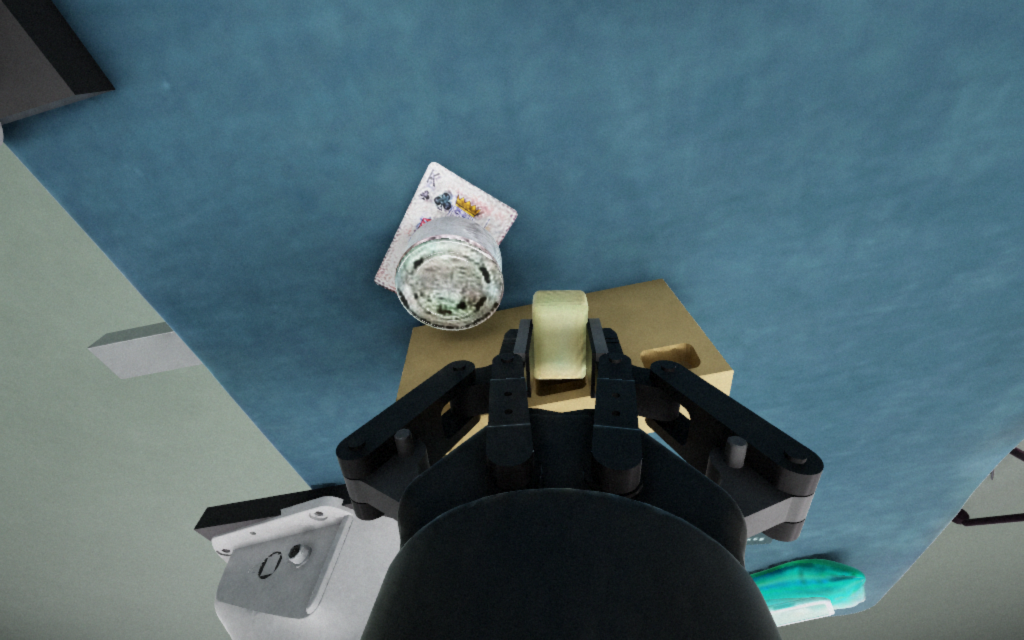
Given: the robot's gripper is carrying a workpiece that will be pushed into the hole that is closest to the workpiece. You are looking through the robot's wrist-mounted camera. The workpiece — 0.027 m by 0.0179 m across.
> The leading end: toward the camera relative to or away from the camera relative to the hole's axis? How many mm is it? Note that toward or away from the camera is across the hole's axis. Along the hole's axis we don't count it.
0.0 mm
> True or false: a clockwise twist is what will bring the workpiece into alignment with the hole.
False
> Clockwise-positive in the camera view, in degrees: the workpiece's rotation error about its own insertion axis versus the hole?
7°
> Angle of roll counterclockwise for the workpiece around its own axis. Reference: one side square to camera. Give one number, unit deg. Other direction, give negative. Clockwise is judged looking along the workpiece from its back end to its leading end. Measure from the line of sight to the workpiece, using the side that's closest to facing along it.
2
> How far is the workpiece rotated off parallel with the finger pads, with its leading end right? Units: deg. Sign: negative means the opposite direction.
0
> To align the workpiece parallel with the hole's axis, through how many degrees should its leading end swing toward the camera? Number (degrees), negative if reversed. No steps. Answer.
-14
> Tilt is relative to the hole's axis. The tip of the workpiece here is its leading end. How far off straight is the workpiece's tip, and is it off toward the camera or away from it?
14°, toward the camera
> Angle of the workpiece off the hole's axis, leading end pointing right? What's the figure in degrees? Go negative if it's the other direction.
-8
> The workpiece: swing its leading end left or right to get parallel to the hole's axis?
Right
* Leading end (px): [560, 373]
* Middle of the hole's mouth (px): [560, 379]
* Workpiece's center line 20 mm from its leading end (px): [559, 338]
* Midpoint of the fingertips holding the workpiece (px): [559, 342]
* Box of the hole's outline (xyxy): [533, 362, 587, 396]
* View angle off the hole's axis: 45°
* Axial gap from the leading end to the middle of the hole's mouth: 3.7 mm
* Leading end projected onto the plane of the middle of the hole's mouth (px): [560, 378]
